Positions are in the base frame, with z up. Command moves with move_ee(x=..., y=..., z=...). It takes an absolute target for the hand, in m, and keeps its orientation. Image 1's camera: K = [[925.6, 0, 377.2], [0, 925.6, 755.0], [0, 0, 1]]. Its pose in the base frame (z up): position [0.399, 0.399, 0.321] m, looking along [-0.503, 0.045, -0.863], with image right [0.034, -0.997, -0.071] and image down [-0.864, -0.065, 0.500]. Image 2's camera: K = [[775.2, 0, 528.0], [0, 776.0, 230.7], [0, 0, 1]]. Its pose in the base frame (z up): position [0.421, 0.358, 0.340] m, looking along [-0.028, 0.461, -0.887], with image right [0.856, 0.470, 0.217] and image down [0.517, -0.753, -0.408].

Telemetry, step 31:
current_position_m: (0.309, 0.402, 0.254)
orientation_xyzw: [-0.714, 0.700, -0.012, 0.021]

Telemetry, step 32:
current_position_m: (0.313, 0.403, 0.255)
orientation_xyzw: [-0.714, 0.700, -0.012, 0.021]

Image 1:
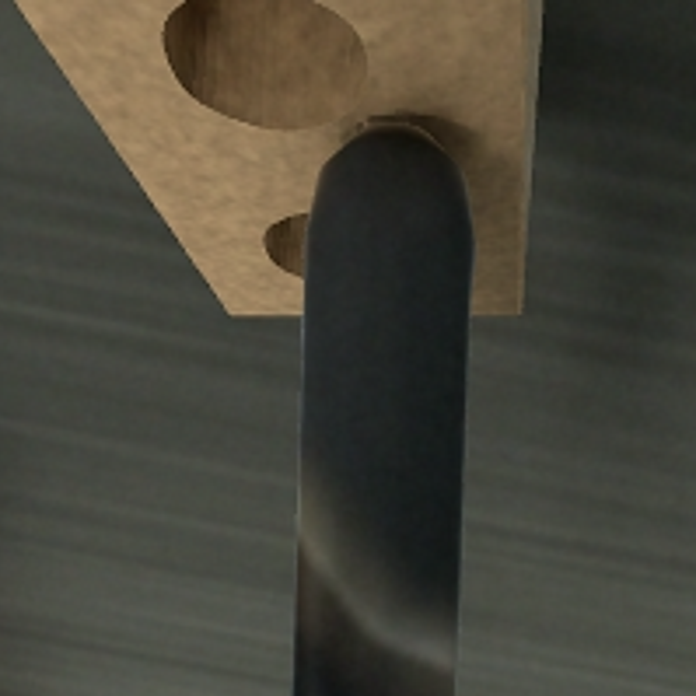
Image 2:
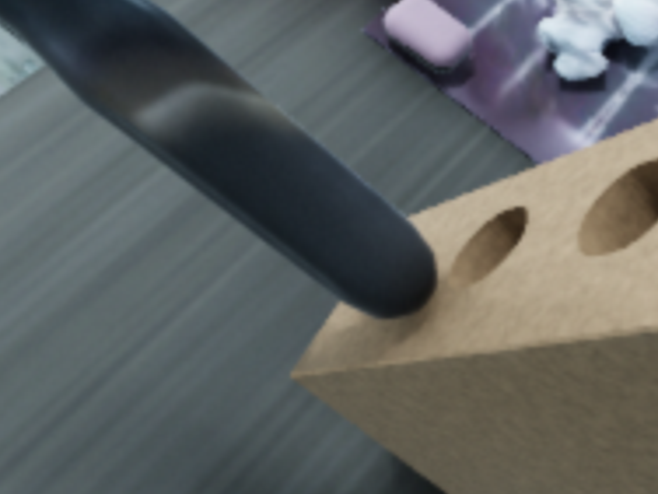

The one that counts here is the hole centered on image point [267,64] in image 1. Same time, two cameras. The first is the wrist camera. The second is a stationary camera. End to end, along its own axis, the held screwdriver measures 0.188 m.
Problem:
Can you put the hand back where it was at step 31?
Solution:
move_ee(x=0.309, y=0.402, z=0.254)
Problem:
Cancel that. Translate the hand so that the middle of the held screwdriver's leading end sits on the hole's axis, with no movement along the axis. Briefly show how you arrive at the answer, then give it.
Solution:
Now at (0.313, 0.403, 0.255)
Move by (0.005, 0.012, 0.009)
x: 0.313 + 0.005 = 0.318
y: 0.403 + 0.012 = 0.415
z: 0.255 + 0.009 = 0.264
Answer: move_ee(x=0.318, y=0.415, z=0.264)
